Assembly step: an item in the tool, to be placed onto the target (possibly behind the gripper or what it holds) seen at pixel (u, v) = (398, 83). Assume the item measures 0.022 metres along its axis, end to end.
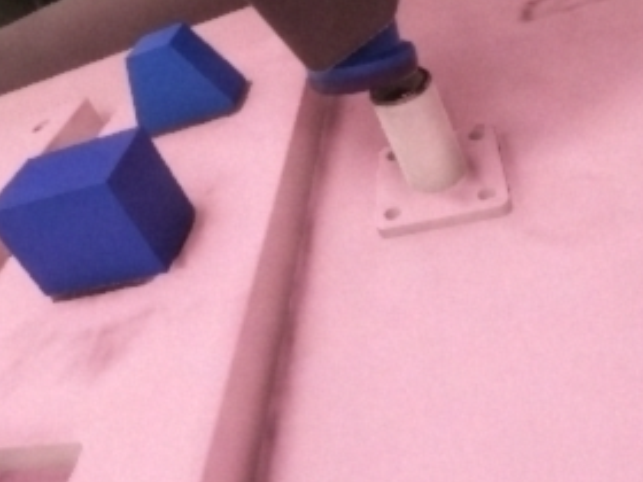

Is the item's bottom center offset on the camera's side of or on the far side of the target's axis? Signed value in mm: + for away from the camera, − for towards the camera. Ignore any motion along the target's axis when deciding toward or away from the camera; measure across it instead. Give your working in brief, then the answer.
Bottom at (364, 78), target at (398, 83)
Gap along the axis ≈ 2.2 mm
Pushed straight on, it lands at (370, 92)
Its miss has a component of 2.5 px away from the camera
Scale that way ≈ 3.79 px/mm
Offset = 2.5 / 3.79 = 0.7 mm
Final answer: 0.7

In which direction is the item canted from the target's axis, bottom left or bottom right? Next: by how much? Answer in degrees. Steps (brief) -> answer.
Bottom at (364, 78)
10 mm back along its center line: (347, 3)
If it were straight, that would be at (334, 13)
The difference has a component of 15.2 px right
At about 8.01 px/mm, that's 15.2 / 8.01 = 1.9 mm
Its top leans asin(1.9 / 10) = 11° that way, so its bottom points left
Final answer: 11° left

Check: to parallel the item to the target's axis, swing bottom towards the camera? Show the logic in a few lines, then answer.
If it were straight, the item would be seen about 62° from end-on
It's seen about 77° from end-on
Its top leans 77 - 62 = 15° away from the camera, so its bottom points towards the camera
Final answer: No

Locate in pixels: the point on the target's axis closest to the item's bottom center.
(392, 69)
